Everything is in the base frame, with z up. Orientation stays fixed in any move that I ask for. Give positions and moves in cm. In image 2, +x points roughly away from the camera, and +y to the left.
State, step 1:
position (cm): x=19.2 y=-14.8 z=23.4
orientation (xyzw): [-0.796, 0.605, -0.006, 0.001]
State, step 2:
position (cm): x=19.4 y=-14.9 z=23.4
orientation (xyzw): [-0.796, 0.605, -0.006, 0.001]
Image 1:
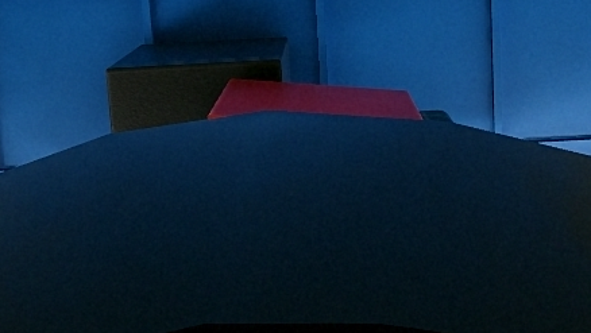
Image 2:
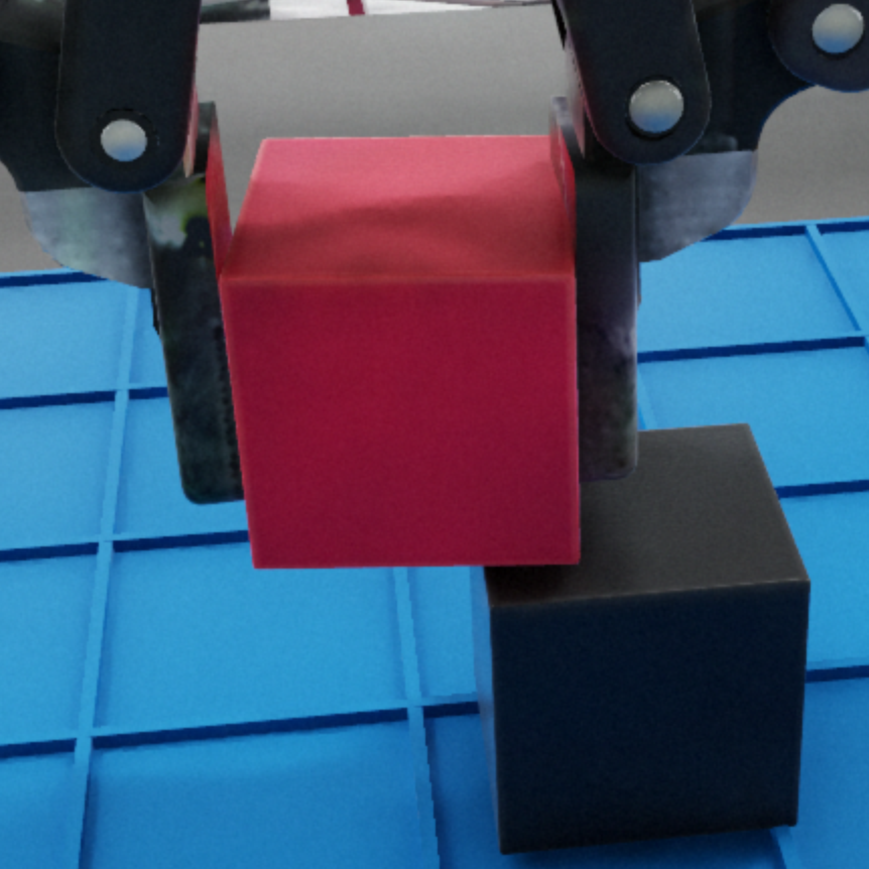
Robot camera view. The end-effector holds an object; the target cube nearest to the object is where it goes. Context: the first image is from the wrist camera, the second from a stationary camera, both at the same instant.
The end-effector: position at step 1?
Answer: x=19.2 y=-14.8 z=23.4
